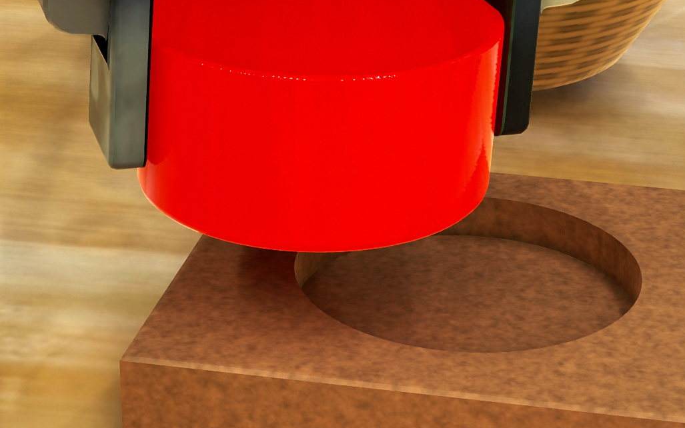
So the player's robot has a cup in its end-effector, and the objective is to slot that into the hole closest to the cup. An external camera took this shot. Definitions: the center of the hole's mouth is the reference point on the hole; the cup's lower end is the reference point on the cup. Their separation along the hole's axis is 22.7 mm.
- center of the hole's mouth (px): (468, 267)
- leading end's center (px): (314, 180)
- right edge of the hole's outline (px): (641, 271)
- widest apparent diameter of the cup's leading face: 346 px
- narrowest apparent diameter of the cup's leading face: 139 px
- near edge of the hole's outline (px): (473, 352)
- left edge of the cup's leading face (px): (140, 173)
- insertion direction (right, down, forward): [-0.03, 0.92, 0.40]
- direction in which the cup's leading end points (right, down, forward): [-0.05, 0.92, 0.39]
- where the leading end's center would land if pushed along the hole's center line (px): (313, 280)
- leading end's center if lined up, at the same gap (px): (472, 168)
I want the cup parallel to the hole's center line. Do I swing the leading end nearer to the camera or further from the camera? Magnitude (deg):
0.2° further
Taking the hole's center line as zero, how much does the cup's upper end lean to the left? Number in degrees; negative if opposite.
-0.7
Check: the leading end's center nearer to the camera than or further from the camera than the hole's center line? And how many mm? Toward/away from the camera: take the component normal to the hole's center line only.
8.0 mm nearer
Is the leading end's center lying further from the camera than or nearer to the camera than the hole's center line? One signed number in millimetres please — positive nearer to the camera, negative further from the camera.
8.0
